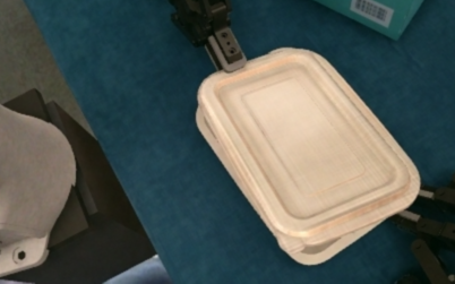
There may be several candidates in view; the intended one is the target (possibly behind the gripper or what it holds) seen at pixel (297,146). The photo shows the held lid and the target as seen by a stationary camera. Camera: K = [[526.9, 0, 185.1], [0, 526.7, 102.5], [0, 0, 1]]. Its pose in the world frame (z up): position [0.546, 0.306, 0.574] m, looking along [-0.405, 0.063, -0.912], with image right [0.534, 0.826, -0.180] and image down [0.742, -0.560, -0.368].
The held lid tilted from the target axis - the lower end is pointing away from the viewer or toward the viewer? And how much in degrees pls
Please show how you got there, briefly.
If it were straight, the held lid would be seen about 18° from end-on
It's seen about 39° from end-on
Its back end leans 39 - 18 = 21° away from the viewer, so its lower end points toward the viewer
So: toward, 21°
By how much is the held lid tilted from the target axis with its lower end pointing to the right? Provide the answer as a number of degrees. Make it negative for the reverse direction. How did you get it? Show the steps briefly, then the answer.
Lower end at (299, 134)
10 mm back along its center line: (301, 126)
If it were straight, that would be at (299, 130)
The difference has a component of 0.9 px to the right
At about 1.26 px/mm, that's 0.9 / 1.26 = 0.7 mm
Its back end leans asin(0.7 / 10) = 4° that way, so its lower end points to the left
So: -4
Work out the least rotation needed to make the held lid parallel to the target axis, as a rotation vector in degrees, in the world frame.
[16, 12, 0]
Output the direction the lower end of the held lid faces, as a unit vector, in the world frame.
[0.21, -0.28, -0.94]
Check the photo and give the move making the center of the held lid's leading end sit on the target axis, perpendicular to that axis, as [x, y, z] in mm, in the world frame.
[-0.9, -1.0, 0.0]
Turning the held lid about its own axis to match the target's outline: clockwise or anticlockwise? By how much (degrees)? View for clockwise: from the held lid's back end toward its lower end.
anticlockwise, 9°
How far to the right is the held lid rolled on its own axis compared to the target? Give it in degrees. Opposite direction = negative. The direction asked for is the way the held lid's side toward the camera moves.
-9
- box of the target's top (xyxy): [196, 49, 411, 262]
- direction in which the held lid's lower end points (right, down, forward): [0.05, 0.66, 0.75]
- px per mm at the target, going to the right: 1.1
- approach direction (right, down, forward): [0.18, 0.37, 0.91]
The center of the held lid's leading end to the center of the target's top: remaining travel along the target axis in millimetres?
Hard to tell at this size: about 14 to 63 mm. A closer look would help.
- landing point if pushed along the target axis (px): (298, 146)
